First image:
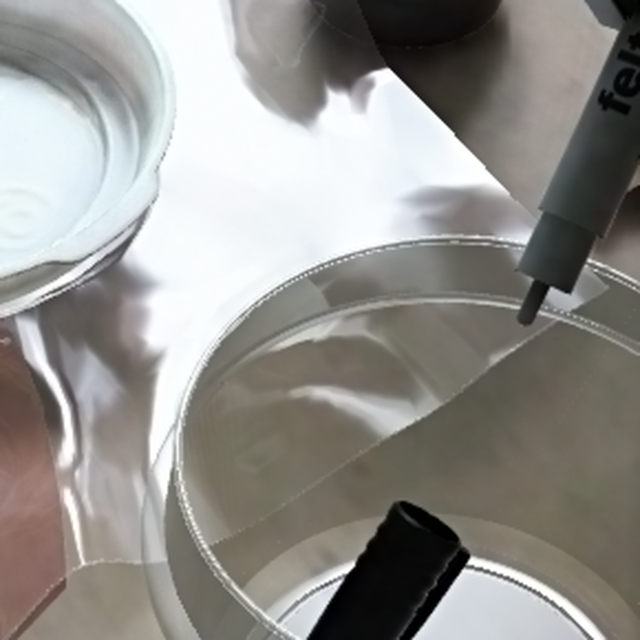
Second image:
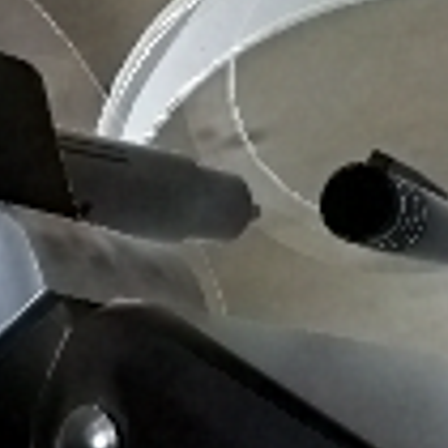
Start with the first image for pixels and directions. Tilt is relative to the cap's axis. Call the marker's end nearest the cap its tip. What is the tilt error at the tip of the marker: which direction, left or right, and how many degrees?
Right, 8°

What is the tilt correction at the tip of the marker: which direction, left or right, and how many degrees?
Left, 8°

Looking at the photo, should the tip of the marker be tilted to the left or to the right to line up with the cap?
To the left.

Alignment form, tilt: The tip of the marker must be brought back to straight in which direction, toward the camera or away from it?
The tip must be brought back 7° away from the camera.

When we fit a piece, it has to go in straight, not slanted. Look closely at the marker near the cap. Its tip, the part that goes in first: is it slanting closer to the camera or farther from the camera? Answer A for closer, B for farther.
A

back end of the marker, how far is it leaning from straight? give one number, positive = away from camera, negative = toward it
+7°

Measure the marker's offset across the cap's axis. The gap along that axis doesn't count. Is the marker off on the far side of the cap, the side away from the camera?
No

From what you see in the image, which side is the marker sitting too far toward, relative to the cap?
The left
